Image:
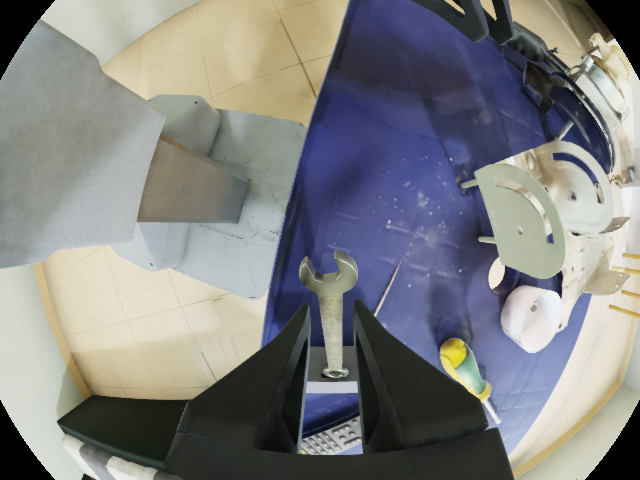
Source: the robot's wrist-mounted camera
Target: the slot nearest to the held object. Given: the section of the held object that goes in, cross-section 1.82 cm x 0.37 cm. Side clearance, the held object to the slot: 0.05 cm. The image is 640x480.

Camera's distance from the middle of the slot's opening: 19.6 cm
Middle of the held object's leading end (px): (335, 376)
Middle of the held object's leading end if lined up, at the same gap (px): (333, 373)
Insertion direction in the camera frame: [0.06, 0.87, 0.49]

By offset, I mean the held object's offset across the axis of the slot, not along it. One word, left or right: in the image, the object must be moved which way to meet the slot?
left

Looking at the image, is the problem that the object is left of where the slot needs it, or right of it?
It's right of it.
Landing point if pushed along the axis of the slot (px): (335, 377)

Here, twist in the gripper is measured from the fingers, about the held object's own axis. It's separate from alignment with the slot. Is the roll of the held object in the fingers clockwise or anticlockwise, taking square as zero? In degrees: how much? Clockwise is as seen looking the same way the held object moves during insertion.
3° clockwise

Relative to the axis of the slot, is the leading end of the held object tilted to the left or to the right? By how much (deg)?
1° right

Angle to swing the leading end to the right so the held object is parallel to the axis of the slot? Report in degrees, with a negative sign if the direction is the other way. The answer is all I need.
-1

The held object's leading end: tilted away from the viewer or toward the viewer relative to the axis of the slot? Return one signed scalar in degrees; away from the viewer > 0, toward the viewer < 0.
+10

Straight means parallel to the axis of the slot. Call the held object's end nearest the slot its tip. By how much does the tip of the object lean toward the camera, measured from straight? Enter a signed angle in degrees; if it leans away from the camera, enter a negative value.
-10°
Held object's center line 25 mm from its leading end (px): (335, 364)

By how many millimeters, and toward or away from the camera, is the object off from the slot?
2.2 mm toward the camera.

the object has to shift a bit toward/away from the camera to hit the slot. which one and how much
away, 2.2 mm
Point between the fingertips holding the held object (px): (331, 312)
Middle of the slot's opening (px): (333, 375)
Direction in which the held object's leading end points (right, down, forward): [0.08, 0.78, 0.62]
